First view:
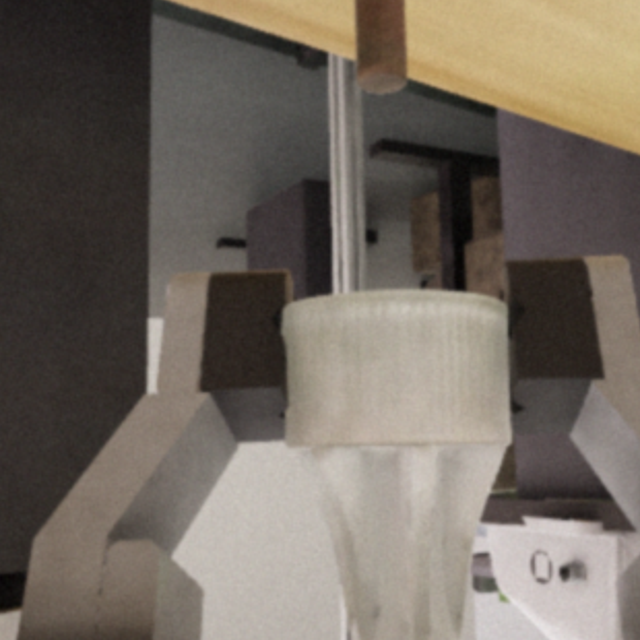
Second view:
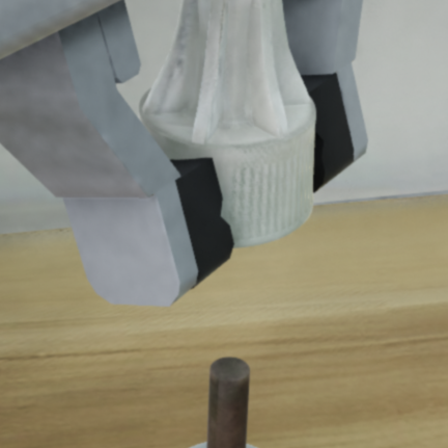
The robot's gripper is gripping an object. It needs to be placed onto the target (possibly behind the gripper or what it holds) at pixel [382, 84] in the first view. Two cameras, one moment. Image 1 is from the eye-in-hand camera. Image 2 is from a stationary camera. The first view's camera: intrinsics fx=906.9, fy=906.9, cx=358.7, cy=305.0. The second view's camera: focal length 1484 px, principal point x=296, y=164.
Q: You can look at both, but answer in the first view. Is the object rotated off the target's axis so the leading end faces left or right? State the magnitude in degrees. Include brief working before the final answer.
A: Leading end at x=392, y=309
30 mm back along its center line: x=402, y=554
If it were straight, that would be at x=400, y=554
The difference has a component of 1.2 px right
At about 8.29 px/mm, that's 1.2 / 8.29 = 0.1 mm
Its back end leans asin(0.1 / 30) = 0° that way
Answer: 0°
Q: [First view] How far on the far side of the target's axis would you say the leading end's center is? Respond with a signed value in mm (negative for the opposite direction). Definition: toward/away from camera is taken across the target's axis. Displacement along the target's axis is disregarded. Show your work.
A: The first view: leading end at x=392, y=309, target at x=382, y=84
The second view: leading end at x=223, y=202, target at x=230, y=367
Let g be the gap along the axis, d the offset away from the first view's camera, and s the offset to the right in the first view
s ≈ 0.5 mm
In the first view it looks 27.6 mm out along the axis: 0.92 g + 0.39 d = 27.6
In the second view it looks -2.3 mm across the axis (right is positive): 0.83 d + 0.55 s = -2.3
Solving: g = 31.3 mm, d = -3.1 mm
Answer: -3.1
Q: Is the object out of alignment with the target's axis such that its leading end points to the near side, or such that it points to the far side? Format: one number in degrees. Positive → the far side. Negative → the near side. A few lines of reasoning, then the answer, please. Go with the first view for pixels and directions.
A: If it were straight, the object would be seen about 81° from end-on
It's seen about 81° from end-on
Its back end leans 81 - 81 = 0°
Answer: 0
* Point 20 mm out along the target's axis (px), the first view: x=386, y=228
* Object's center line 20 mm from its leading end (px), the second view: x=227, y=90
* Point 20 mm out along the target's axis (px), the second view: x=234, y=268
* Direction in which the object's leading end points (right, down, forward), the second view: [-0.06, 0.88, 0.48]
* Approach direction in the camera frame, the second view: [-0.06, 0.87, 0.48]
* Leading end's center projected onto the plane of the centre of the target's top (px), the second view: x=217, y=360
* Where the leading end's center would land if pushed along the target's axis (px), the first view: x=385, y=75
